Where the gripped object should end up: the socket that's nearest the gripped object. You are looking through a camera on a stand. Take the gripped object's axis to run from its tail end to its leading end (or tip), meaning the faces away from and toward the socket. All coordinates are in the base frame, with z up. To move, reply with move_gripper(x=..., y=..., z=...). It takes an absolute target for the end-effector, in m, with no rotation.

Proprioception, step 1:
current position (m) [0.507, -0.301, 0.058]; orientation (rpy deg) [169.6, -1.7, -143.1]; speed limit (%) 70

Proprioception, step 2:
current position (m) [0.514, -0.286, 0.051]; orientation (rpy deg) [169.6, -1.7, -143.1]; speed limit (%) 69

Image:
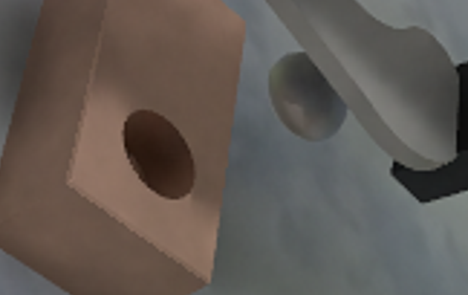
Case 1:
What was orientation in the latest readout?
[169.6, -1.7, -143.1]
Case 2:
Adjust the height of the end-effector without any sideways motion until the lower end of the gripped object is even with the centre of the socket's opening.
move_gripper(x=0.514, y=-0.286, z=0.028)
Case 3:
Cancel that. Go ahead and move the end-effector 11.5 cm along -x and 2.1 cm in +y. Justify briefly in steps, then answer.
Now at [0.514, -0.286, 0.051]
Move by [-0.115, 0.021, 0.000]
x: 0.514 - 0.115 = 0.399
y: -0.286 + 0.021 = -0.265
z: 0.051 + 0.000 = 0.051
Answer: move_gripper(x=0.399, y=-0.265, z=0.051)
